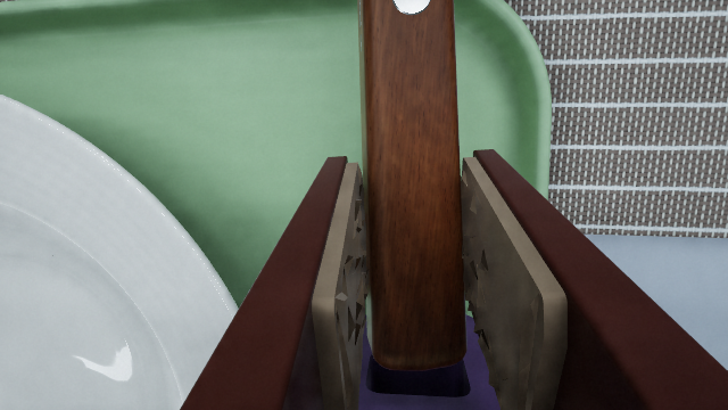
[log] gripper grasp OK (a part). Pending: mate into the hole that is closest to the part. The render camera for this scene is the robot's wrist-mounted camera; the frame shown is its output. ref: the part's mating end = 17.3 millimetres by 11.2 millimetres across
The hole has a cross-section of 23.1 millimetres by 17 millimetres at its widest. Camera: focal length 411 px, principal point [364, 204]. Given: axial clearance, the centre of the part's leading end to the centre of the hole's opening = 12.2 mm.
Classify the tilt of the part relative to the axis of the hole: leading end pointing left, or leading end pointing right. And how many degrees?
Right, 0.5°
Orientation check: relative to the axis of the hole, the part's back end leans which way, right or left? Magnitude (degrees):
Left, 0.5°
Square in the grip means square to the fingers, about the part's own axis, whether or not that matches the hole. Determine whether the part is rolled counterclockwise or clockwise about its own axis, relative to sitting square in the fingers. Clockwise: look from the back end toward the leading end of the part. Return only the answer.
Counterclockwise
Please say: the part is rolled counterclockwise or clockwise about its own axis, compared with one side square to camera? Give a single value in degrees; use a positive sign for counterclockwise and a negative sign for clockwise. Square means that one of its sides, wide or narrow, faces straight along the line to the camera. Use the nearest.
10.4
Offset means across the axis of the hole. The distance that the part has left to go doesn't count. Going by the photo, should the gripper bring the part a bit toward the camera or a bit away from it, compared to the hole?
A bit away from the camera, 15.7 mm.
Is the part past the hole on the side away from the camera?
No
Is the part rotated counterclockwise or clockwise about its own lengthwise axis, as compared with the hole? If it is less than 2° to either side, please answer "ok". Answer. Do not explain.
Counterclockwise
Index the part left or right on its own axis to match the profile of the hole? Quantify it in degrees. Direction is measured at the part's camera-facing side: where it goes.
Left, 12.7°
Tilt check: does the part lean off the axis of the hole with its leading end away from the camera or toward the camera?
Toward
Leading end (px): [416, 360]
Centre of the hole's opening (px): [416, 371]
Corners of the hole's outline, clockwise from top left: [371, 350], [464, 354], [472, 398], [361, 392]
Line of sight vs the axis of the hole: 57.7°
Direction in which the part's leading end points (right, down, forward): [0.05, 0.99, 0.14]
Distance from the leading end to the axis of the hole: 1.57 cm
